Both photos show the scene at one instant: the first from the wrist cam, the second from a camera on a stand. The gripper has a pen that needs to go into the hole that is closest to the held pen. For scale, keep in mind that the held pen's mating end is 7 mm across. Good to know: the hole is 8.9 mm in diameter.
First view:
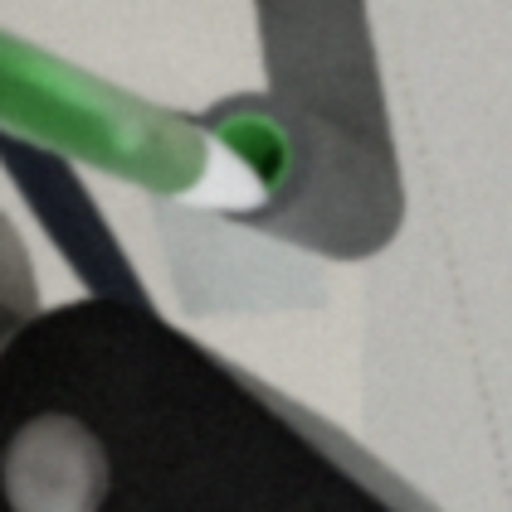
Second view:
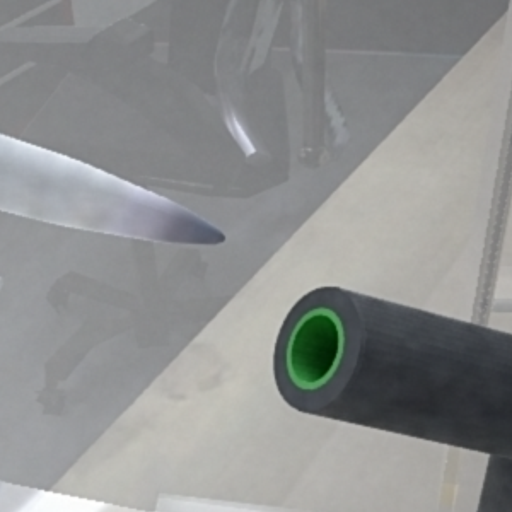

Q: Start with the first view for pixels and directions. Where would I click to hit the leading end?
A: x=261, y=197

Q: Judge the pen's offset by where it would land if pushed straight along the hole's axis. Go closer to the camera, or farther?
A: Farther.

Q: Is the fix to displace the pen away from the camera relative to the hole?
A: Yes

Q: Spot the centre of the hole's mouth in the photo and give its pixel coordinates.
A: x=248, y=155

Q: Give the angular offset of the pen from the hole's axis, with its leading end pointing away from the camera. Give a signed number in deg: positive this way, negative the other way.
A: 1

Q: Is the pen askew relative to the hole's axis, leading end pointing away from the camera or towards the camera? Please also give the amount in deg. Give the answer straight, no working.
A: Away, 1 degree

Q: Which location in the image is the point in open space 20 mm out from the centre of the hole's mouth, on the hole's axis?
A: x=191, y=129

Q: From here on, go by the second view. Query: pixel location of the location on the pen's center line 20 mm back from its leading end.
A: x=73, y=194

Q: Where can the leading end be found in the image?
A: x=223, y=239

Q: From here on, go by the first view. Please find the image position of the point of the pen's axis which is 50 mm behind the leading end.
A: x=106, y=128

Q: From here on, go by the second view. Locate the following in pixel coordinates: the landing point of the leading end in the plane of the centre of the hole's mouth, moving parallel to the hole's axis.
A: x=337, y=270

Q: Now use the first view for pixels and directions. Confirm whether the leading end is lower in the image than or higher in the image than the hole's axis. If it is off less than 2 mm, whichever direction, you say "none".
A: Lower

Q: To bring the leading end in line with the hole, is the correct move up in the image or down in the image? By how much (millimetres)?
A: Up, 4.0 mm

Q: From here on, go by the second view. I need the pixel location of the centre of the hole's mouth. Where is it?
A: x=313, y=348

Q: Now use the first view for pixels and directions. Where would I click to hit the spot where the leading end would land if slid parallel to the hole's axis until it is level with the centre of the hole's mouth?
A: x=305, y=217

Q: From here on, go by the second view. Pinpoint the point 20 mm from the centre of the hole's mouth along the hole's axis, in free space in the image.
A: x=175, y=314

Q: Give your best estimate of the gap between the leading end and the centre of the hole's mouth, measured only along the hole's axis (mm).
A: 16.6 mm

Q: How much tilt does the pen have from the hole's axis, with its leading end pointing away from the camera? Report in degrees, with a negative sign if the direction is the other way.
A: -1
